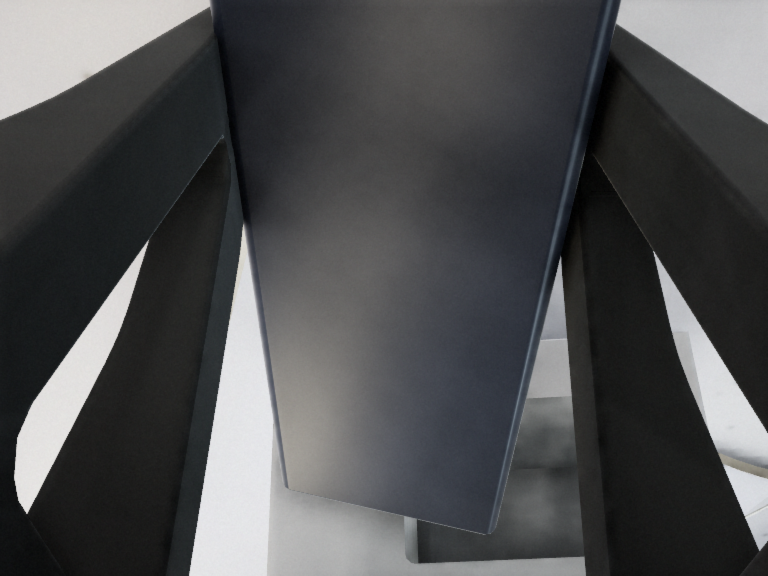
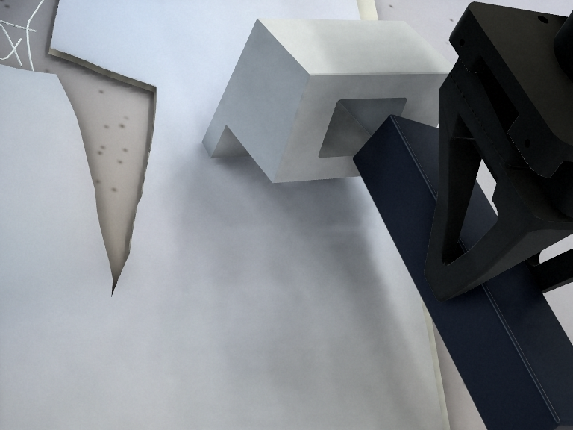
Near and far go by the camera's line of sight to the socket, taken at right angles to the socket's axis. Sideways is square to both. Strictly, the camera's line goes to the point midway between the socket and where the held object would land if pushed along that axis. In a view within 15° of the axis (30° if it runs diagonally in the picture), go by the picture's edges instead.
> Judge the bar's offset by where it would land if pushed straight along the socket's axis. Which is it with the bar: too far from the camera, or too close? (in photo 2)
Too far from the camera, 16.1 mm.
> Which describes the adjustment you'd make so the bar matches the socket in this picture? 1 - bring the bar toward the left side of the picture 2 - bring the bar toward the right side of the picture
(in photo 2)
1
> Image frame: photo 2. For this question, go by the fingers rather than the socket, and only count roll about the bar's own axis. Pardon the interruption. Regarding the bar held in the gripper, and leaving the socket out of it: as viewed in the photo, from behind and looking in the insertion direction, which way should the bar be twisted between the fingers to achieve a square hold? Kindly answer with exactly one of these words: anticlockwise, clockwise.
anticlockwise
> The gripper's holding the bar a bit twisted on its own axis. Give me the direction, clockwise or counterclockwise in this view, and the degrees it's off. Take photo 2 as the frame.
Clockwise, 11°
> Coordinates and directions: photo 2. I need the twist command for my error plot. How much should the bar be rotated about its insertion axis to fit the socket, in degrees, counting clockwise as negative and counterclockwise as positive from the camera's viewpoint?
14°
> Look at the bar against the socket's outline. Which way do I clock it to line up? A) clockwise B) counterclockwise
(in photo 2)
B
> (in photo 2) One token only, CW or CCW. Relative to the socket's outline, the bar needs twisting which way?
CCW
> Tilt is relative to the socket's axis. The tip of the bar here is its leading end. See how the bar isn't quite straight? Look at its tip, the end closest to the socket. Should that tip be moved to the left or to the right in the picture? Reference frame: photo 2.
Left
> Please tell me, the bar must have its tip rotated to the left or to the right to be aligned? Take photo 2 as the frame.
To the left.
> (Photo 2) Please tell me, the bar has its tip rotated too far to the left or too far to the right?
Too far to the right.
